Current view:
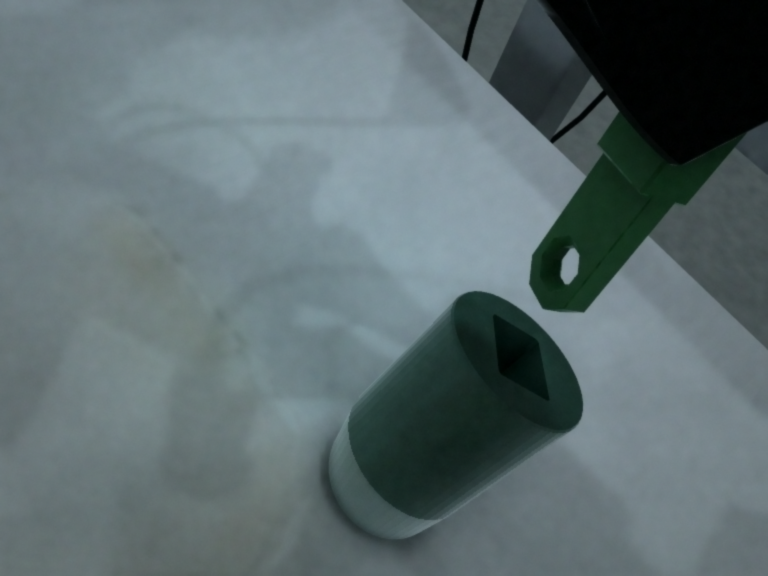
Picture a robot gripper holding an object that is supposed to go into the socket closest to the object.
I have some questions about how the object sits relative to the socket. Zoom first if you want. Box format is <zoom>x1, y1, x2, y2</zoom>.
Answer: <zoom>428, 100, 768, 440</zoom>
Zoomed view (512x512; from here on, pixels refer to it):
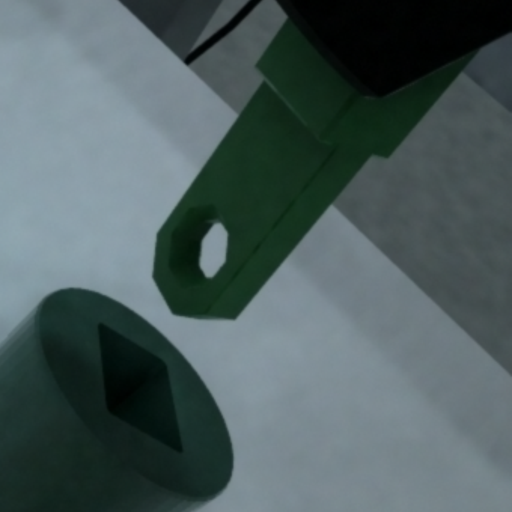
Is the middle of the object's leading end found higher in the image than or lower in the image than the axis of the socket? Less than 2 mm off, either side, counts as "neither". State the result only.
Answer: higher
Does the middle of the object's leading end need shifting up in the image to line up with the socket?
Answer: no
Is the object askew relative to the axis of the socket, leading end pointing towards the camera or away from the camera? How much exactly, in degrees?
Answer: away, 7°
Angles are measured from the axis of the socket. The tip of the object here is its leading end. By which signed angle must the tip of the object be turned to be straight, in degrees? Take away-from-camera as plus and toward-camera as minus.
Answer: -7°
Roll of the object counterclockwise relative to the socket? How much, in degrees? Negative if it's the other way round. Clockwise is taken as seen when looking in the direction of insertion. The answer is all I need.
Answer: 17
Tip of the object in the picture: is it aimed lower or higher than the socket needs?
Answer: lower
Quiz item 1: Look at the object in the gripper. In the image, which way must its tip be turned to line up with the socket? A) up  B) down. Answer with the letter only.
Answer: A
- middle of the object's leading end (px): (176, 298)
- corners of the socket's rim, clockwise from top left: (97, 320), (166, 361), (183, 455), (106, 411)
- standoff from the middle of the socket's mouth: 0.0147 m
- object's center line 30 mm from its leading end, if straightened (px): (333, 158)
